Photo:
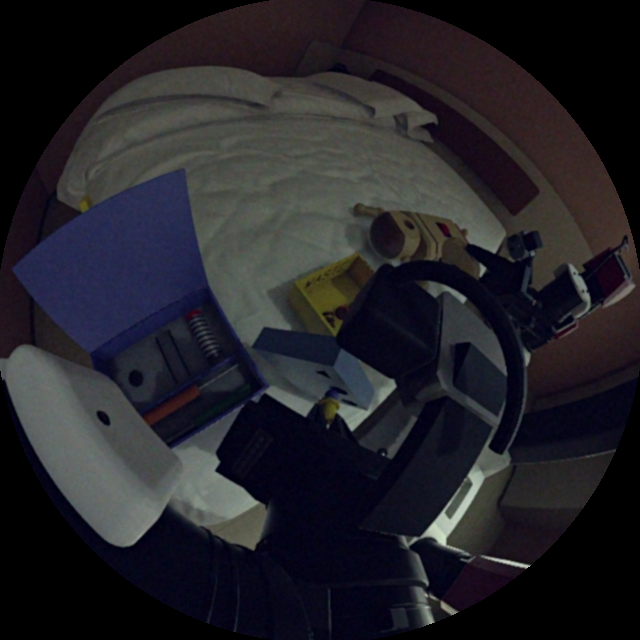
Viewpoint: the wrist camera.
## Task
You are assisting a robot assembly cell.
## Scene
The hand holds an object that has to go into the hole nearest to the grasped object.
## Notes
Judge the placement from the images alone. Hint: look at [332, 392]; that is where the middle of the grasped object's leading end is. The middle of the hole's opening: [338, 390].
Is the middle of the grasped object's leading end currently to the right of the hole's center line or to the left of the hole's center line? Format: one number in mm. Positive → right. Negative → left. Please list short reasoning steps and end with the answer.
Leading end at [332, 392], hole at [338, 390]
Gap along the axis ≈ 6.2 mm
Pushed straight in, it lands at [334, 387]
Its miss has a component of 4.5 px left
Scale that way ≈ 1.03 px/mm
Offset = 4.5 / 1.03 = 4.4 mm
=> -4.4

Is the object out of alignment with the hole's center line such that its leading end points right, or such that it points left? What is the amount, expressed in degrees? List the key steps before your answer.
Leading end at [332, 392]
20 mm back along its center line: [327, 409]
If it were straight, that would be at [323, 412]
The difference has a component of 2.6 px right
At about 1.11 px/mm, that's 2.6 / 1.11 = 2.3 mm
Its tail end leans asin(2.3 / 20) = 7° that way, so its leading end points left
=> 7° left

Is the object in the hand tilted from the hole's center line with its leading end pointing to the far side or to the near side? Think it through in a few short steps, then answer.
If it were straight, the object would be seen about 77° from end-on
It's seen about 52° from end-on
Its tail end leans 77 - 52 = 25° to the near side, so its leading end points to the far side
=> Far side

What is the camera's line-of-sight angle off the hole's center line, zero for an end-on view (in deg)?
76

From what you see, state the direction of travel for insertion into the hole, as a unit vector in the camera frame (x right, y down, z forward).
[0.40, -0.78, 0.48]

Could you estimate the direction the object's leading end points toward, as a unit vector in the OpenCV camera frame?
[0.24, -0.52, 0.82]
